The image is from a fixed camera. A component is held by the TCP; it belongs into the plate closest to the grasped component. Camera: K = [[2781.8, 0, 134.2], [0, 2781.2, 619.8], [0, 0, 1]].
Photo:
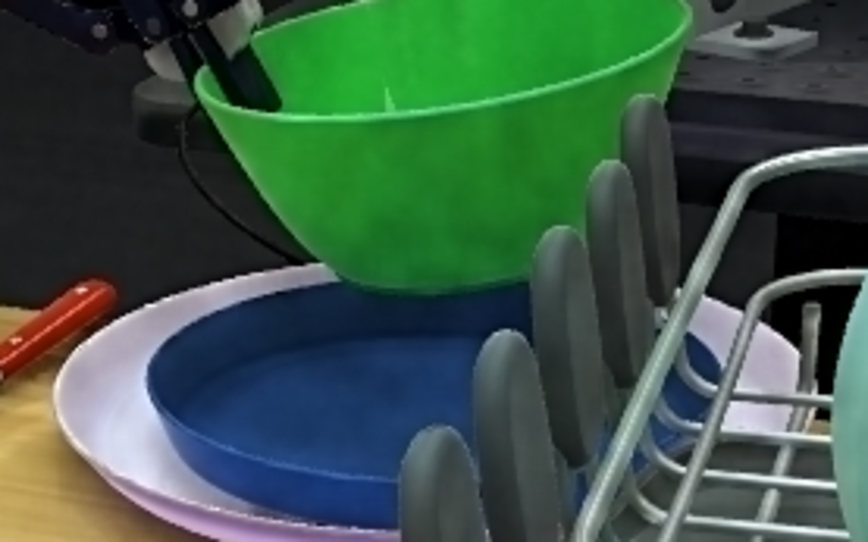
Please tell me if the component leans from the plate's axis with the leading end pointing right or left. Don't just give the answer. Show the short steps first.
Leading end at (463, 250)
50 mm back along its center line: (446, 102)
If it were straight, that would be at (465, 100)
The difference has a component of 19.6 px left
At about 3.13 px/mm, that's 19.6 / 3.13 = 6.3 mm
Its top leans asin(6.3 / 50) = 7° that way, so its leading end points right
Final answer: Right

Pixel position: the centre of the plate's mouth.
(432, 370)

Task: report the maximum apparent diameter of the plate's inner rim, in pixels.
565

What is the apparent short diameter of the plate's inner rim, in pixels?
199

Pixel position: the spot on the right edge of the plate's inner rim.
(719, 371)

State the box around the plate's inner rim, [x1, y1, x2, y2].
[154, 279, 718, 479]

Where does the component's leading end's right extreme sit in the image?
(596, 233)

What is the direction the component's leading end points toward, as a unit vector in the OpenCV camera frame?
[0.16, 0.90, 0.41]

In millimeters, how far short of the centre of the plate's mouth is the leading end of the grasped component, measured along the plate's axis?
29.7 mm

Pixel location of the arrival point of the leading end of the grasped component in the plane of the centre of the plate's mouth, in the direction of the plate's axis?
(462, 335)
